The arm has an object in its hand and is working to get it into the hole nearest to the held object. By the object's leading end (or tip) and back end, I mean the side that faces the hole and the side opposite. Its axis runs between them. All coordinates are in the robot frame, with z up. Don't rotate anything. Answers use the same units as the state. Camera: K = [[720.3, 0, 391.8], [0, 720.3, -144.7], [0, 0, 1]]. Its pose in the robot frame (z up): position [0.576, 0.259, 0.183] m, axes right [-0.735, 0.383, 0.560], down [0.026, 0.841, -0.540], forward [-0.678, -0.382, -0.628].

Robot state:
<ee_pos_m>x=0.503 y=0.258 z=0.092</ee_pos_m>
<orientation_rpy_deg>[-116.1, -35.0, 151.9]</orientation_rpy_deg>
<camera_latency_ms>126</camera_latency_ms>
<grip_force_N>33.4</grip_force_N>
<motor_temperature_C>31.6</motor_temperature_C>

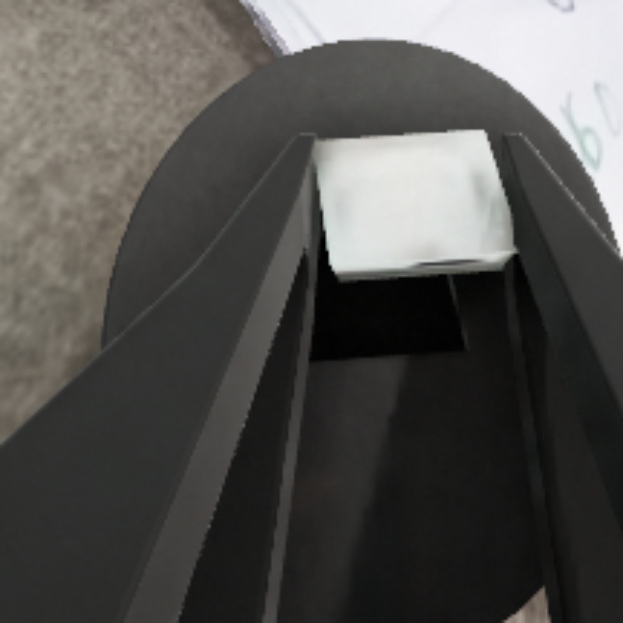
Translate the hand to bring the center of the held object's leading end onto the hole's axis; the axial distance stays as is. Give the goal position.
x=0.512 y=0.263 z=0.087

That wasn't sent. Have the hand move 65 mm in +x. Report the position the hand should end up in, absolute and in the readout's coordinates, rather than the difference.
x=0.568 y=0.258 z=0.092
